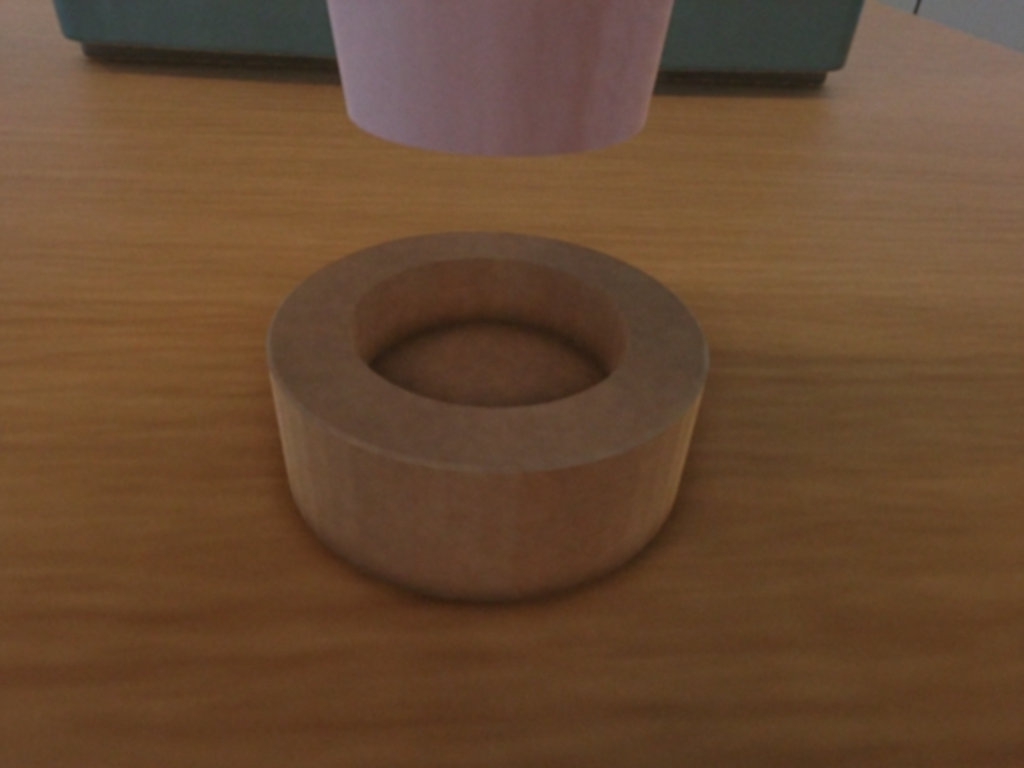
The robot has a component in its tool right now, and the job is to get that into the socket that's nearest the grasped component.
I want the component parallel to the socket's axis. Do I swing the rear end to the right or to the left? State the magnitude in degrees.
1 degree right
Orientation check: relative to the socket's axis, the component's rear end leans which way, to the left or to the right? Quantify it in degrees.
1 degree left
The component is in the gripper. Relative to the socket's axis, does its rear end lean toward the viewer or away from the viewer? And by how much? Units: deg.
1 degree away
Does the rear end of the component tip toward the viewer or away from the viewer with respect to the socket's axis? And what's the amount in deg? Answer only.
1 degree away
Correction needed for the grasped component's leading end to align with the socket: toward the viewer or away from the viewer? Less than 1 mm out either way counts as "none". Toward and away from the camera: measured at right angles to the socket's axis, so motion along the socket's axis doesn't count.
toward
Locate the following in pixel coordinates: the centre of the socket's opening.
(490, 321)
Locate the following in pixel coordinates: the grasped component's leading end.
(497, 109)
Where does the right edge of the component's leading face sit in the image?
(644, 114)
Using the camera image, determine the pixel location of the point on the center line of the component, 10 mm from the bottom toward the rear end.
(499, 36)
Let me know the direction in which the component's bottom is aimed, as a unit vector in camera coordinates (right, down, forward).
[-0.04, 0.82, 0.57]
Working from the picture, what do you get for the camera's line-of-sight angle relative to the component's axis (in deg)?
76
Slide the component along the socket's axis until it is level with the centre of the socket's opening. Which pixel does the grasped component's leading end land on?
(489, 308)
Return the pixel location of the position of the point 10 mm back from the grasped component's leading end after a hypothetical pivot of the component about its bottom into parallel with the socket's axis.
(500, 36)
